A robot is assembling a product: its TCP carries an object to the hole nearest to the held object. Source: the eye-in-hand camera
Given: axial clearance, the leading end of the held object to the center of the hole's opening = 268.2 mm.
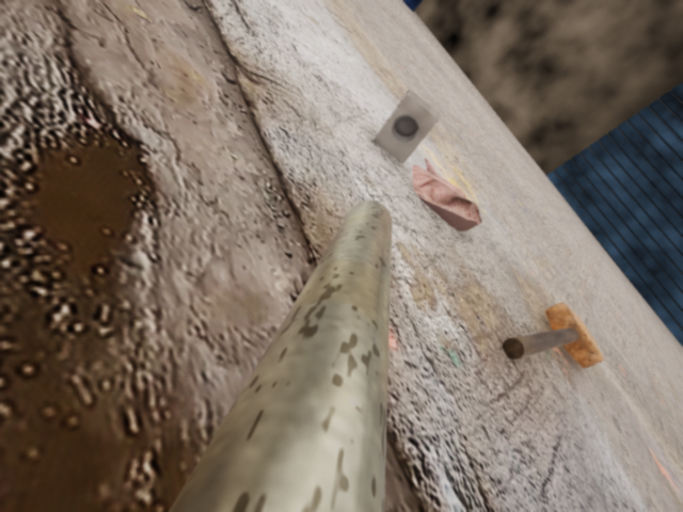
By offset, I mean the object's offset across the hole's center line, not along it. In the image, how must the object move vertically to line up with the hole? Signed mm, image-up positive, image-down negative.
+4.5 mm
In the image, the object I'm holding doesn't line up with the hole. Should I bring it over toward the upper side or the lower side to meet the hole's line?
upper
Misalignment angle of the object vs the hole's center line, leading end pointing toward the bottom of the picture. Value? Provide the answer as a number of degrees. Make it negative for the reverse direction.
15
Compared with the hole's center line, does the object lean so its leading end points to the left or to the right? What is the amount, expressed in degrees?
Left, 5°
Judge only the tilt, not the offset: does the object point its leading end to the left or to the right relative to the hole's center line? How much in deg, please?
Left, 5°
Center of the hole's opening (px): (404, 129)
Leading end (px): (369, 222)
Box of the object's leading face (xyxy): [346, 200, 392, 244]
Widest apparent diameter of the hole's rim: 27 px
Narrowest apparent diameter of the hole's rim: 26 px
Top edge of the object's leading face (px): (370, 200)
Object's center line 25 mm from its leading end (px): (366, 230)
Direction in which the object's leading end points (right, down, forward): [0.14, -0.31, 0.94]
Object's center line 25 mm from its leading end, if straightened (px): (363, 239)
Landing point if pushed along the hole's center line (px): (401, 132)
